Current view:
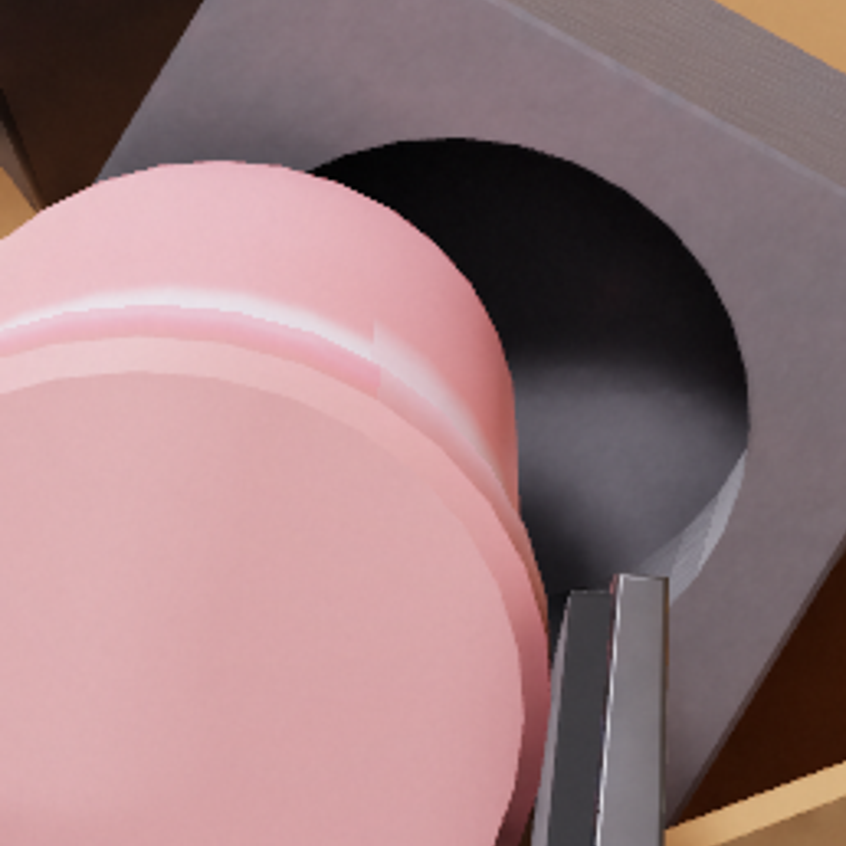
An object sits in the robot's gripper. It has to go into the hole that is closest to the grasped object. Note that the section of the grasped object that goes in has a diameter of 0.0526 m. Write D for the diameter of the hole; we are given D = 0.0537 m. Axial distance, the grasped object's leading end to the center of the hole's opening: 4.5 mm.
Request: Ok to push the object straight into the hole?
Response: No. Swing the object's back end 7° left, pivoting on its leading end. Shift the object 19.9 mm right. Then push it straight in.
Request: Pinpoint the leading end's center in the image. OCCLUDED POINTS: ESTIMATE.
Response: [217, 439]
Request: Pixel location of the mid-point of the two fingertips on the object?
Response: [148, 617]
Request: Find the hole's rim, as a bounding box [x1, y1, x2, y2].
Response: [149, 139, 747, 696]
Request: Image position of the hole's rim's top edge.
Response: [438, 137]
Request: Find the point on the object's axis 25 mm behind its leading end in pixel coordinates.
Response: [192, 525]
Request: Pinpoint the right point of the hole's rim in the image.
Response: [750, 406]
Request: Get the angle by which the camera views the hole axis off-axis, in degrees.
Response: 18
